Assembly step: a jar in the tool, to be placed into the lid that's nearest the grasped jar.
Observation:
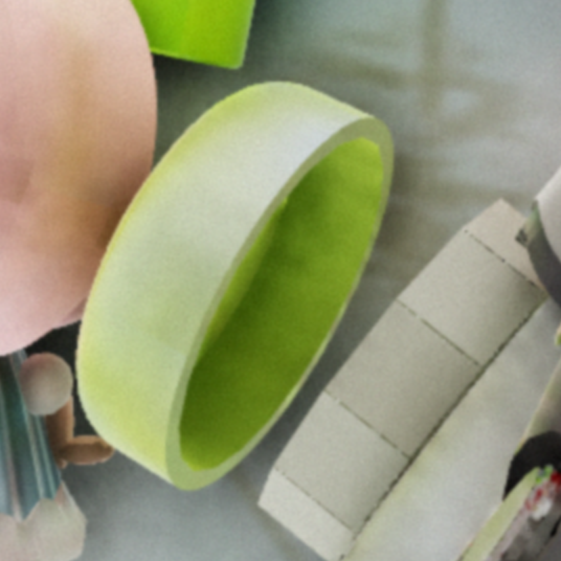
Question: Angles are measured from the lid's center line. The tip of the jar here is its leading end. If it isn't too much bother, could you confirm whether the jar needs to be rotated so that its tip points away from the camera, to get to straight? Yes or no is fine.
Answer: Yes
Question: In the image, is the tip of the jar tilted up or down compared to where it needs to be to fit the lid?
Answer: up
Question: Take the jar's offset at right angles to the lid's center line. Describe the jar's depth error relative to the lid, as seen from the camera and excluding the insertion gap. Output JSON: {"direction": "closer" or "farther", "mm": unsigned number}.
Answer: {"direction": "closer", "mm": 11}
